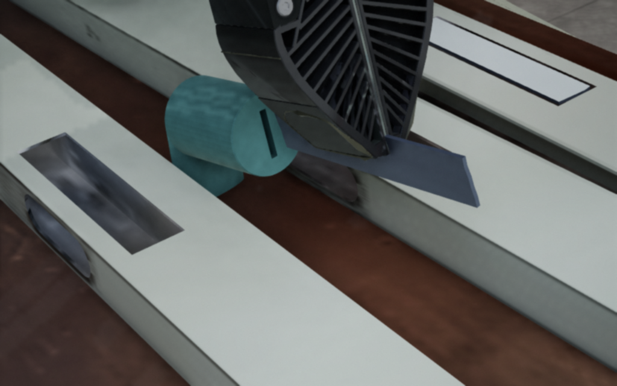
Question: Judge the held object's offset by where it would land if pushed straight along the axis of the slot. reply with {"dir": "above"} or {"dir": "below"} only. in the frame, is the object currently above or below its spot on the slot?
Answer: {"dir": "above"}
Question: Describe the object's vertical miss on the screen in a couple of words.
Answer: Too far up
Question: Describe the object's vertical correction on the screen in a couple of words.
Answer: Move it down
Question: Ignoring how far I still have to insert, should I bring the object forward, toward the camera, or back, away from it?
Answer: I should bring it back.
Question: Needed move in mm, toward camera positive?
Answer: -7.0 mm
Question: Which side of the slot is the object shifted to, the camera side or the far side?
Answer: The camera side, 7.0 mm.
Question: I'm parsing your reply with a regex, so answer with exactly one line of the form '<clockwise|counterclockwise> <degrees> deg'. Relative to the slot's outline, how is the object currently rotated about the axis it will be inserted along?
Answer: counterclockwise 8 deg
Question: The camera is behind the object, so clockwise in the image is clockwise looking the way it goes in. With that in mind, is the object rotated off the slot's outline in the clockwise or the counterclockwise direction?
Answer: It's rotated off in the counterclockwise direction.
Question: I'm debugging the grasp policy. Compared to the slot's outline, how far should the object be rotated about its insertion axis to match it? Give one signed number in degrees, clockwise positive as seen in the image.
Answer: 8°
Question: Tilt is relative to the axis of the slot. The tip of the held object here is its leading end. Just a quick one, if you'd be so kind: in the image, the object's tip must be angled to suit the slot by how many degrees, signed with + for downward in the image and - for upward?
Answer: +2°
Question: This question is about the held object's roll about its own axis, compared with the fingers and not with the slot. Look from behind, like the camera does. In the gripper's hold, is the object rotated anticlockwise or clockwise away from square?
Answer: It's rotated anticlockwise by 9 degrees.
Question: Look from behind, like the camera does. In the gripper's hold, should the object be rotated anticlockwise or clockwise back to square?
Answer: It should be rotated clockwise by 9 degrees.
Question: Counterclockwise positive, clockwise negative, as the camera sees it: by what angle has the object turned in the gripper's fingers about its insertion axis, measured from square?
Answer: 9°
